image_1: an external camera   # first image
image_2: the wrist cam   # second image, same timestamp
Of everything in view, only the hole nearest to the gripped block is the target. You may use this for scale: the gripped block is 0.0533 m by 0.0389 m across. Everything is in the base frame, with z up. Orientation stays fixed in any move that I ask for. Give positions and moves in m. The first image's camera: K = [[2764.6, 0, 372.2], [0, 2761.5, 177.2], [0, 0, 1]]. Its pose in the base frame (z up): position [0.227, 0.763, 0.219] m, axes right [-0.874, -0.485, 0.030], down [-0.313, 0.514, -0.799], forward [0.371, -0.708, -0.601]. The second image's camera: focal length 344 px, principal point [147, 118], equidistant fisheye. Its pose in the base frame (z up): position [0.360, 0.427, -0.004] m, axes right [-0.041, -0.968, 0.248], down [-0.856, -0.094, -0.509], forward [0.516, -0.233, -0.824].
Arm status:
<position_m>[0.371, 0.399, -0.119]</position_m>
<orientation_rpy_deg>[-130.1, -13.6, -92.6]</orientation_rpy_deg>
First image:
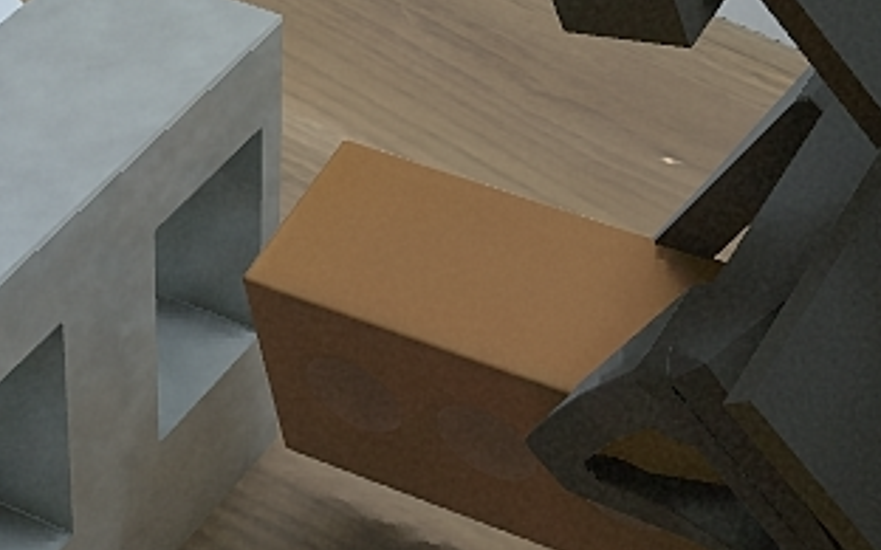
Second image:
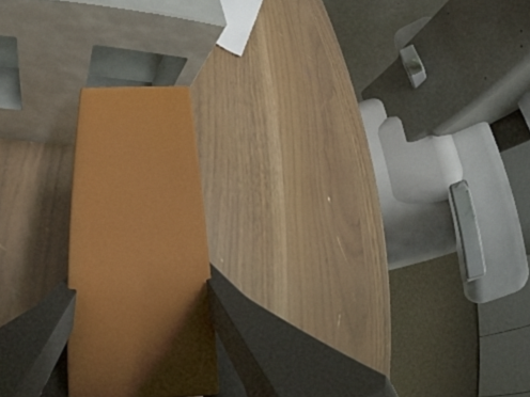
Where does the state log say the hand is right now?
[0.371, 0.399, -0.119]

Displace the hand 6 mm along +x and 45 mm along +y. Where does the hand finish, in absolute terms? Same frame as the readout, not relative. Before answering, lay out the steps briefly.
Now at [0.371, 0.399, -0.119]
Move by [0.006, 0.045, 0.000]
x: 0.371 + 0.006 = 0.377
y: 0.399 + 0.045 = 0.444
z: -0.119 + 0.000 = -0.119
Final answer: [0.377, 0.444, -0.119]
